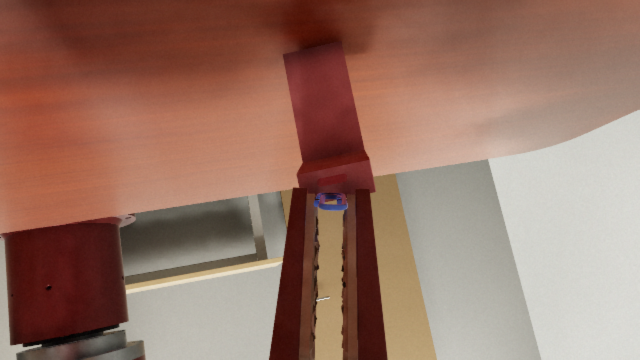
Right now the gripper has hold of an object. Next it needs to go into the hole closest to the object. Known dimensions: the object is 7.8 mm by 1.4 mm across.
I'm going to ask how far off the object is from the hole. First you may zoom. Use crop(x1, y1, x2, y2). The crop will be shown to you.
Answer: crop(280, 150, 380, 250)
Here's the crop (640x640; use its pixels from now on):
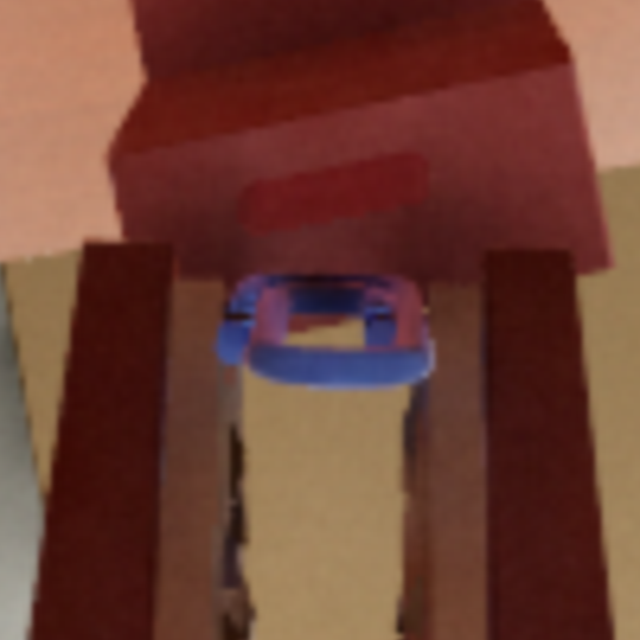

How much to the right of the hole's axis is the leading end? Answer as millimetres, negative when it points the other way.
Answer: 0

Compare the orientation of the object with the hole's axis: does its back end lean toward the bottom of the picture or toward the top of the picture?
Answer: Up

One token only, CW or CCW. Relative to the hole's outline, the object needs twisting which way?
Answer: CCW

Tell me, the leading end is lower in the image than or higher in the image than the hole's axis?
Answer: Lower
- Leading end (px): (328, 285)
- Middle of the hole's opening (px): (333, 193)
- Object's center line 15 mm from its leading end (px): (325, 324)
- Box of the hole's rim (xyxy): [235, 151, 431, 235]
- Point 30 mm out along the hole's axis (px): (322, 348)
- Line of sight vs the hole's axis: 10 degrees

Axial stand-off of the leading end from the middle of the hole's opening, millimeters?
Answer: Can't tell exactly when looking along the axis: roughly 0 to 9 mm. A side view would help.
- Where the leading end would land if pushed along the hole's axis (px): (329, 270)
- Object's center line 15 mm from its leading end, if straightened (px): (323, 366)
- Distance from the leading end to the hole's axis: 3 mm
